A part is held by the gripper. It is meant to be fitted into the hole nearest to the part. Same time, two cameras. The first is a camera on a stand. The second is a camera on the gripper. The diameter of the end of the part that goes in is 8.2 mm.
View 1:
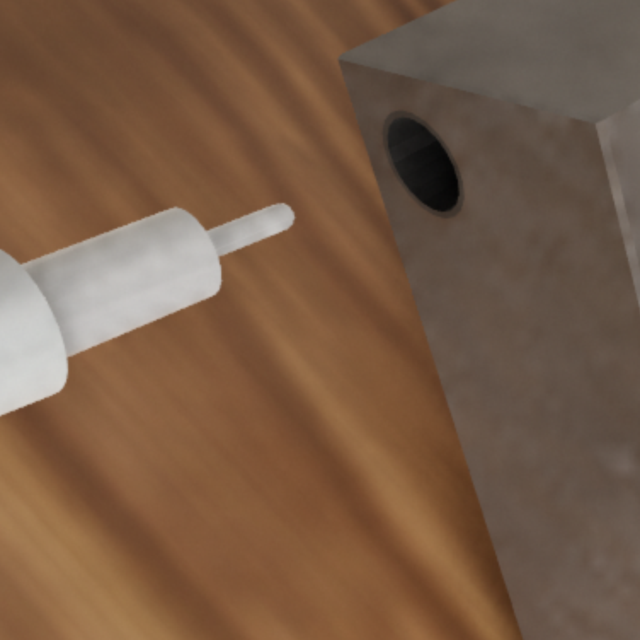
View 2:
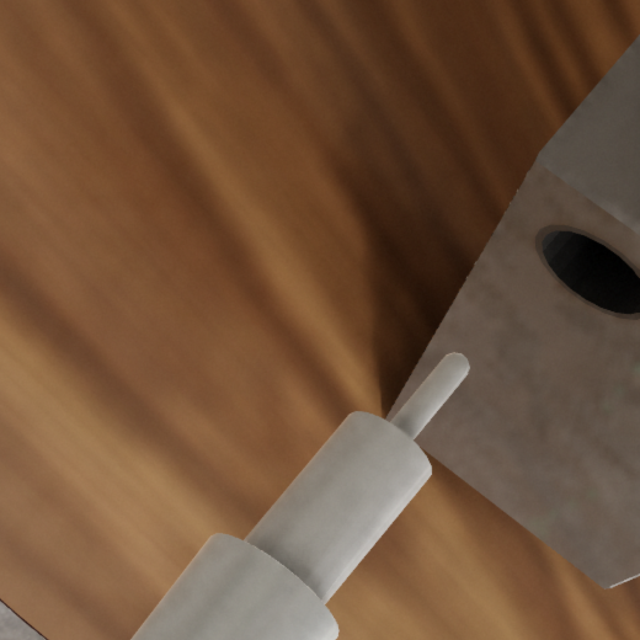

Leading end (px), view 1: (291, 212)
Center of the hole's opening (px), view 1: (422, 165)
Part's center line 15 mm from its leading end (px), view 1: (138, 273)
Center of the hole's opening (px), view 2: (593, 273)
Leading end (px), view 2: (463, 356)
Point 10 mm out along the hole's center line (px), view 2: (515, 364)
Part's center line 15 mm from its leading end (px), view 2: (351, 491)
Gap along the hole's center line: 12.2 mm
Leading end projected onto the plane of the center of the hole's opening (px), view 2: (557, 245)
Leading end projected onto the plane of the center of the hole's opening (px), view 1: (398, 155)

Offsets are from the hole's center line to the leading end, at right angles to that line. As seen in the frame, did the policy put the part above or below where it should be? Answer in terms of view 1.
Above

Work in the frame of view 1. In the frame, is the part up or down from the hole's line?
It's up from the line in the frame.

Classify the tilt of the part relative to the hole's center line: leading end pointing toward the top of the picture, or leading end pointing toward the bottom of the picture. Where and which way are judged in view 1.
Down

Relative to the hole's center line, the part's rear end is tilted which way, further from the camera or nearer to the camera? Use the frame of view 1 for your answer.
Nearer

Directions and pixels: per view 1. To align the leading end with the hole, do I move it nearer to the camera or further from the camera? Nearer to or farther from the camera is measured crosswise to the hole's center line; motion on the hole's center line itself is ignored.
Nearer

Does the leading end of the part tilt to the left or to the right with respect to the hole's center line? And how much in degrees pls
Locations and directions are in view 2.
1 degree left
